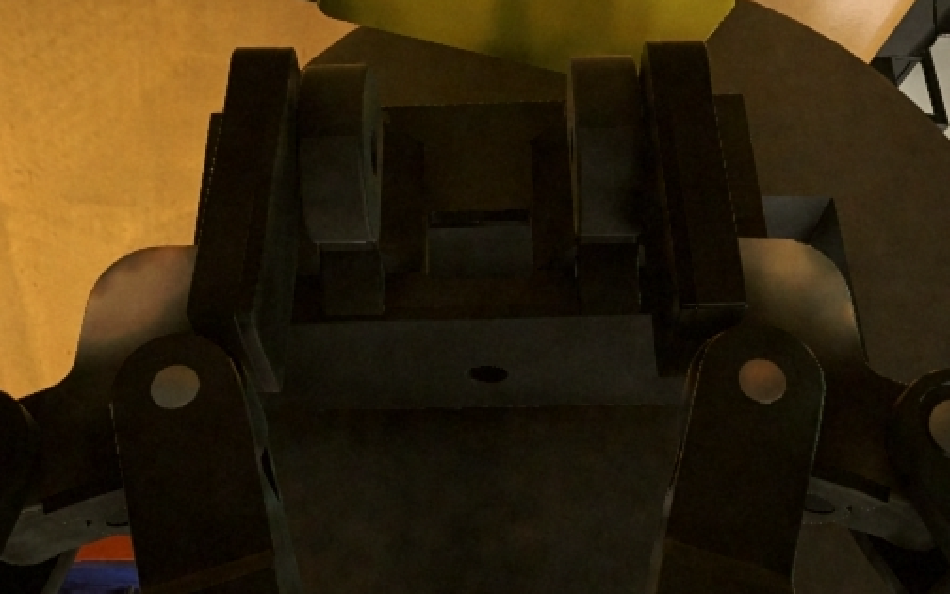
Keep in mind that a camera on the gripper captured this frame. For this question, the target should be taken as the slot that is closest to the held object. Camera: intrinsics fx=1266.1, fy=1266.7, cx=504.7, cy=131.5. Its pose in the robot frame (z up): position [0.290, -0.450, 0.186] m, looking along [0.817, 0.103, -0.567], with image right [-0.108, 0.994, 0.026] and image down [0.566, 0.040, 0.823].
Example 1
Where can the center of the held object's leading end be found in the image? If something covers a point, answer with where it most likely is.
[487, 306]

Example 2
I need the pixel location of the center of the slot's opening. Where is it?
[620, 288]

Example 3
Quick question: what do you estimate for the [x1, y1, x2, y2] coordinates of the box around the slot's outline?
[376, 191, 875, 392]

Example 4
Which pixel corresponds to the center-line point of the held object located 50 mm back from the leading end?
[470, 123]

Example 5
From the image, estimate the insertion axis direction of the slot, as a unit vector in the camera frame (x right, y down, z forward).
[-0.07, 0.57, 0.82]

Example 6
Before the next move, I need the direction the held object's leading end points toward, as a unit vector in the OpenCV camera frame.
[0.03, 0.57, 0.82]

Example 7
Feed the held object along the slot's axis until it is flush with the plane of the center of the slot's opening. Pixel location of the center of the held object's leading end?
[486, 317]

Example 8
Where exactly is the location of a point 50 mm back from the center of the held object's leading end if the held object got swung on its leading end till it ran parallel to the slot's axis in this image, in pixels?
[511, 122]

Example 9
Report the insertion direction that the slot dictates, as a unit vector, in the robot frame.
[1.00, 0.04, 0.00]

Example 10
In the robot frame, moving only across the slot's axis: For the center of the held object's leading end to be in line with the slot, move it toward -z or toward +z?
-z

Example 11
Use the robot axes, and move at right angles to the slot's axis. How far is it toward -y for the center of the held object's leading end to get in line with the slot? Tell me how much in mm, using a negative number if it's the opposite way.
-22

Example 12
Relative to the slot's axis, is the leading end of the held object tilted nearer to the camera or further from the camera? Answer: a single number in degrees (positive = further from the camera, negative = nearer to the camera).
1

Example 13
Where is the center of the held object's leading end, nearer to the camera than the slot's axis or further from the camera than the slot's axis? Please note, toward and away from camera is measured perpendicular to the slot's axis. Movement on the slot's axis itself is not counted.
Nearer

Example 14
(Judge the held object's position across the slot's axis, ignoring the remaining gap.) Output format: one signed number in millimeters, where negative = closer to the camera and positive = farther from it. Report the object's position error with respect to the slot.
-11

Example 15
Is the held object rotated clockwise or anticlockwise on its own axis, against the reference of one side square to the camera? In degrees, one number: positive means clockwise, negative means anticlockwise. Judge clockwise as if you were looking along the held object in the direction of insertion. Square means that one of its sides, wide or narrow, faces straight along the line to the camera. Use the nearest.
4

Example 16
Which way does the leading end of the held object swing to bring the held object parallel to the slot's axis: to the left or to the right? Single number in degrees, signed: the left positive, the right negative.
6

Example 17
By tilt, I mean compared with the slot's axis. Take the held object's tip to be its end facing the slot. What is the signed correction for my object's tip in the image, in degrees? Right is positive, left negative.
-6°
